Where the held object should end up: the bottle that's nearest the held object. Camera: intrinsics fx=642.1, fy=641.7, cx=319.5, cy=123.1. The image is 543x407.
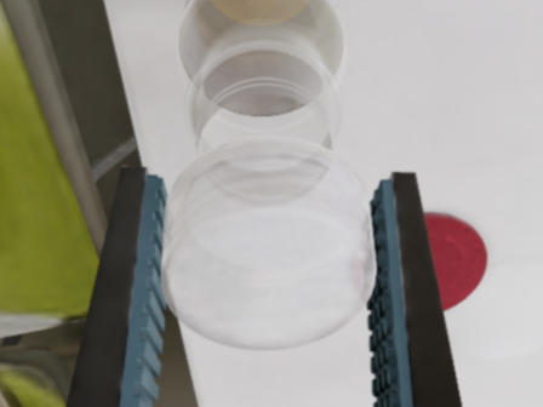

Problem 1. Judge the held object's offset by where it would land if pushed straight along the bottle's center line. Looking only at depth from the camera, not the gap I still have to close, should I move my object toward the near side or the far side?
Toward the near side.
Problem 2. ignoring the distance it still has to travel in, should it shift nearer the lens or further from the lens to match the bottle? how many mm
nearer the lens, 0.6 mm
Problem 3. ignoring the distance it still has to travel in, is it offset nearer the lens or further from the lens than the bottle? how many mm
further from the lens, 0.6 mm
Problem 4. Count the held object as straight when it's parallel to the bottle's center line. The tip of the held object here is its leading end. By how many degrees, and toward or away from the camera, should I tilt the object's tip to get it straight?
5 degrees, away from the camera.
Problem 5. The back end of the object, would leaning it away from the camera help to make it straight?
No
